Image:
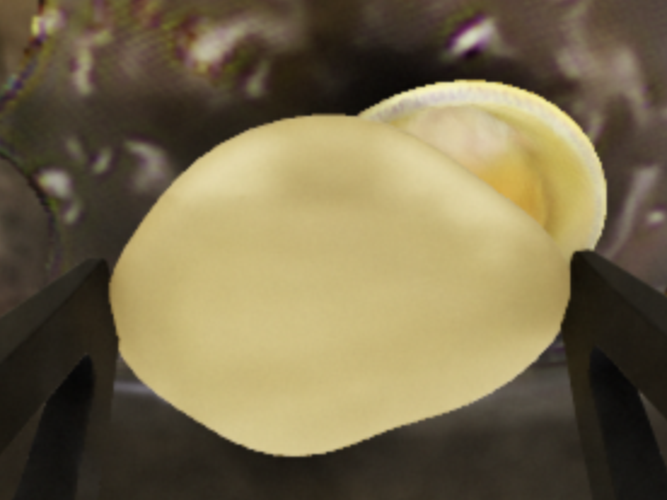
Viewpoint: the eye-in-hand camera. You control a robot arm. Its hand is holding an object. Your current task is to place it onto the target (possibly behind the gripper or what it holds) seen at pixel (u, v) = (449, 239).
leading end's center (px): [341, 291]
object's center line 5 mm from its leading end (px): [342, 318]
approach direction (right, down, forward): [-0.07, -0.42, 0.91]
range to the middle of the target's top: 12.9 cm
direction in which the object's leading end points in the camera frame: [-0.01, -0.58, 0.82]
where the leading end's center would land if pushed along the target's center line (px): [337, 247]
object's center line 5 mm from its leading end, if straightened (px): [344, 314]

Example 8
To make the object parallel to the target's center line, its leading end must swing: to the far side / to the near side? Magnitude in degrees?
far side, 10 deg

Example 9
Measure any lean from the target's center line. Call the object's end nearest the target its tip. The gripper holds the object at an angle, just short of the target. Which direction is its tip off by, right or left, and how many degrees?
Right, 5 degrees

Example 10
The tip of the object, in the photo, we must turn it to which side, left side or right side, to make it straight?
left

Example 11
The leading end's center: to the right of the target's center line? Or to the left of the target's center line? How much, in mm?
left, 18 mm

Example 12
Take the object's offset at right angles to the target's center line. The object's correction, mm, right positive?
18 mm
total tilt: 11 deg
